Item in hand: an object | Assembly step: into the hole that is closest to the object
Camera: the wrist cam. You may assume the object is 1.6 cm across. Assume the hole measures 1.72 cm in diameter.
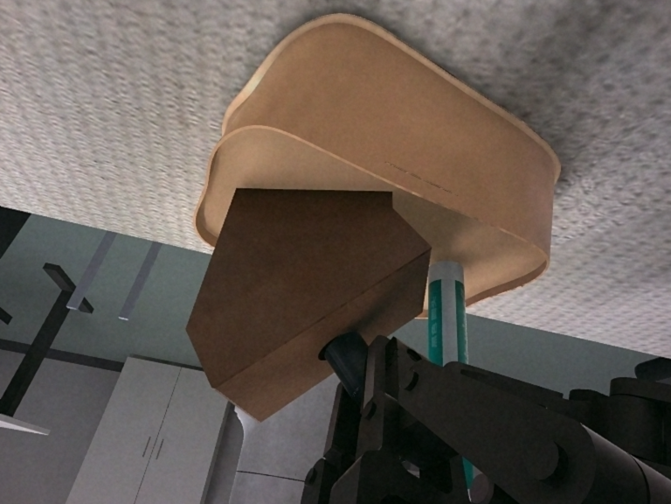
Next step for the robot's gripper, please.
Tilt the object's tail end 5.9° away from the camera, pivoting on its leading end. Shift the object 2 mm left and 2 mm away from the camera. Then push it straight in.
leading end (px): (342, 345)
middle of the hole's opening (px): (337, 346)
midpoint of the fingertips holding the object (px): (380, 383)
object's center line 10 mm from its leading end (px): (356, 365)
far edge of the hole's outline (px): (341, 352)
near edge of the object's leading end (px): (336, 337)
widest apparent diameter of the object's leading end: 42 px
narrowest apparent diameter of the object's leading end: 19 px
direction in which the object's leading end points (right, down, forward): [-0.51, -0.61, 0.60]
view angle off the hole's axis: 69.3°
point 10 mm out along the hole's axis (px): (351, 367)
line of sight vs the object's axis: 63.8°
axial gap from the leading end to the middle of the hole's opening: 2 mm
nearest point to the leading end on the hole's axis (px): (339, 349)
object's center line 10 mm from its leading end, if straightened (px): (357, 366)
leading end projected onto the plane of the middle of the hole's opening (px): (340, 342)
